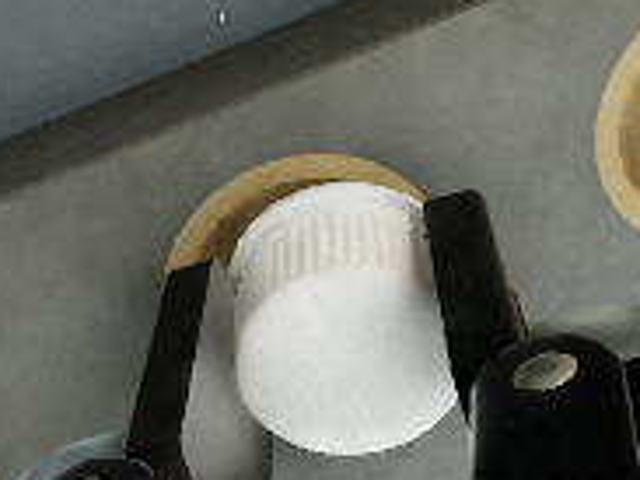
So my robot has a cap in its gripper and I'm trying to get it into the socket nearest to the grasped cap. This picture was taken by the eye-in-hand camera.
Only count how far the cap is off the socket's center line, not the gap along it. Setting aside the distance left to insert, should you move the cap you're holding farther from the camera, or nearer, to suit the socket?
Farther
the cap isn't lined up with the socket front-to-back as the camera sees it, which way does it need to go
back, away from the camera
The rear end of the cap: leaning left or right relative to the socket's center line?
Left
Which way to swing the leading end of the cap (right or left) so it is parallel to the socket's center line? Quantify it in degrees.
11° left
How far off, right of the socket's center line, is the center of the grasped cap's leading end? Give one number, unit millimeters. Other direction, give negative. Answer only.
4.3
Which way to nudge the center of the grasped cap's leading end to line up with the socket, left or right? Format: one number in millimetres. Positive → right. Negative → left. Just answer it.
-4.3
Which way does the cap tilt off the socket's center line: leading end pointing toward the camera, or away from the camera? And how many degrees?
2° toward
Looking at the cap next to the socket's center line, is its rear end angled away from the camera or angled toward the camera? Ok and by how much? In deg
2° away
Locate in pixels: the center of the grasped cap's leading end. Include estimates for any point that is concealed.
[345, 281]
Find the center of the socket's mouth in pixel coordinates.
[309, 289]
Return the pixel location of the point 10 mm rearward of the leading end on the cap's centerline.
[349, 334]
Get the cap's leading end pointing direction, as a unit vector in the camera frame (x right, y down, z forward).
[-0.03, -0.59, 0.81]
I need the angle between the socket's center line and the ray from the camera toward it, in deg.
32
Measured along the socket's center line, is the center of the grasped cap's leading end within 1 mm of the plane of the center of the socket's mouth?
No
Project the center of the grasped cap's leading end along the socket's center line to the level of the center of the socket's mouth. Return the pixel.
[332, 253]
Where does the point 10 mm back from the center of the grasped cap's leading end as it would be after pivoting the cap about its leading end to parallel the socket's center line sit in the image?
[364, 326]
